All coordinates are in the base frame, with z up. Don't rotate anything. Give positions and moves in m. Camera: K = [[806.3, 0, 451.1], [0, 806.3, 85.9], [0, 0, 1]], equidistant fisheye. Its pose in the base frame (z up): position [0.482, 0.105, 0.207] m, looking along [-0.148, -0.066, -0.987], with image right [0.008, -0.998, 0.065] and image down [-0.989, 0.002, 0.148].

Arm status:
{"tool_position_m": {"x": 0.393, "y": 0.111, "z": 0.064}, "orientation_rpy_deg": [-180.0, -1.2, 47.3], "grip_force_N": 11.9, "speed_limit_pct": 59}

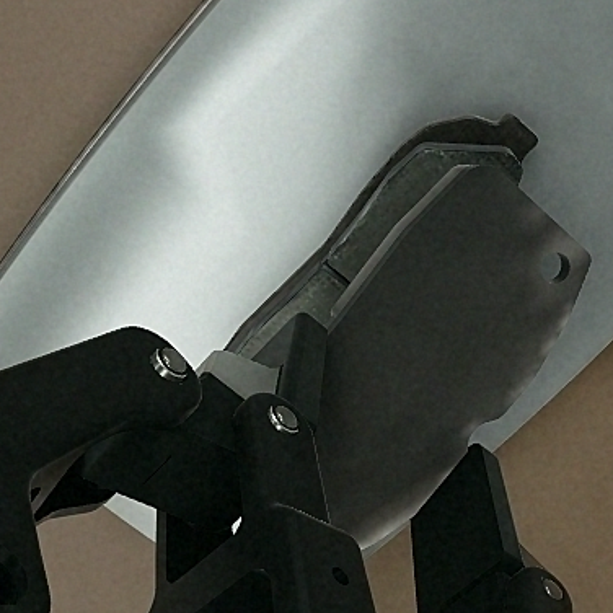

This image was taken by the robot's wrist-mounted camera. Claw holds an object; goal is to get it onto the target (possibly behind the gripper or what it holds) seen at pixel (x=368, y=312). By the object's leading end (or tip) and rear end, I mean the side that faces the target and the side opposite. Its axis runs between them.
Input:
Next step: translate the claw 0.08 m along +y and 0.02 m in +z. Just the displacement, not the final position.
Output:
{"x": 0.000, "y": 0.080, "z": 0.020}
